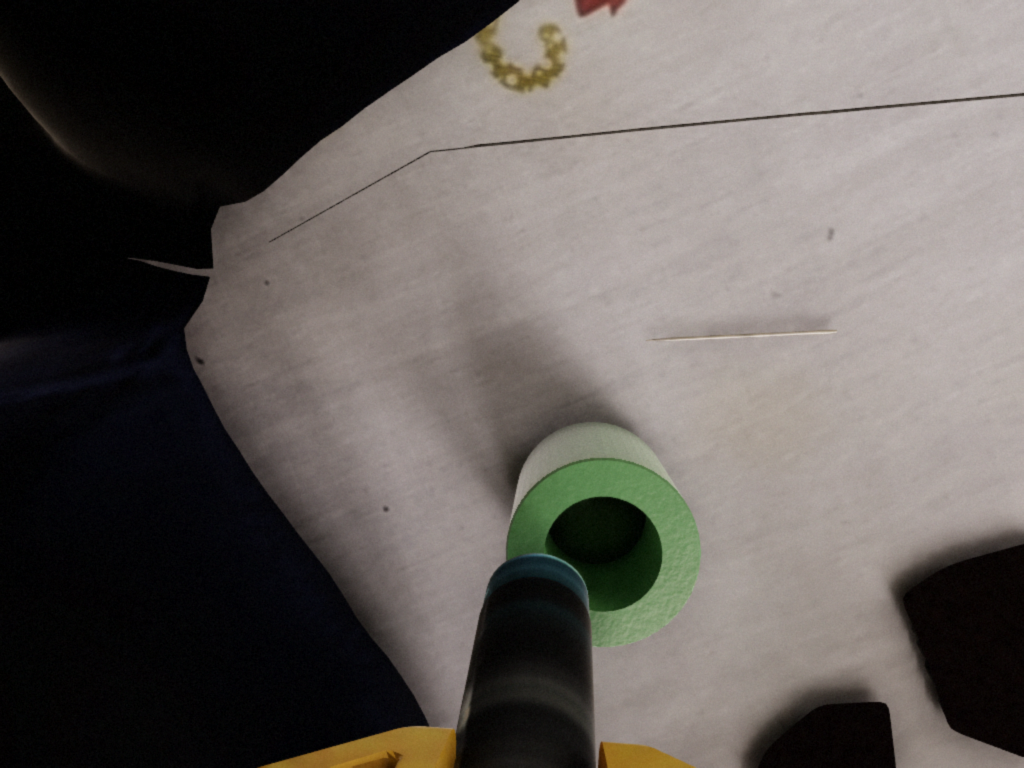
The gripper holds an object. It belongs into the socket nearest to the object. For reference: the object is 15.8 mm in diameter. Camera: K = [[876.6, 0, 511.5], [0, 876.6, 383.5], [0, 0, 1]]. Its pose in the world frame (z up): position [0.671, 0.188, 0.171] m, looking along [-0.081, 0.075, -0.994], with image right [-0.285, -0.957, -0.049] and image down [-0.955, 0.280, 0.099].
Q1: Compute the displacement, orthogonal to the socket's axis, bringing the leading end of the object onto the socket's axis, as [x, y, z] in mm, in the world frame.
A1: [0.7, -10.6, 0.0]

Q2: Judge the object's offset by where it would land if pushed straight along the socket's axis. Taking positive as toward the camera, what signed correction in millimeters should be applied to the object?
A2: +3.1 mm

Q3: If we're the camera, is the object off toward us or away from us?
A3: away from us

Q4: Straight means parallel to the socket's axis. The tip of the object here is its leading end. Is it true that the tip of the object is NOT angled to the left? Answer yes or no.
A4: yes

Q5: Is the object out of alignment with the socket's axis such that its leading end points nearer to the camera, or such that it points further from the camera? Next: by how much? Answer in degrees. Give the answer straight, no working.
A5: 14° nearer

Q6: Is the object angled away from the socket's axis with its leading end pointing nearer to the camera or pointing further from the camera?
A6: nearer

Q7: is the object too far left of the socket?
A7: yes

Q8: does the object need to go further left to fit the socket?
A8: no

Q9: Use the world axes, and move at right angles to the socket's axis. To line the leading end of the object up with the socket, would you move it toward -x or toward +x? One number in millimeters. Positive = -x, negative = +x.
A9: -0.7
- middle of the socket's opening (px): [602, 554]
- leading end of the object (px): [537, 597]
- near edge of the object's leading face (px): [533, 552]
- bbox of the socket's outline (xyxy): [544, 496, 662, 611]
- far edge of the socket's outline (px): [605, 611]
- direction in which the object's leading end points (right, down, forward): [0.07, -0.34, 0.94]
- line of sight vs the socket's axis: 17°
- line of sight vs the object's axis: 34°
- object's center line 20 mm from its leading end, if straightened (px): [533, 653]
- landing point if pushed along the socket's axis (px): [538, 576]
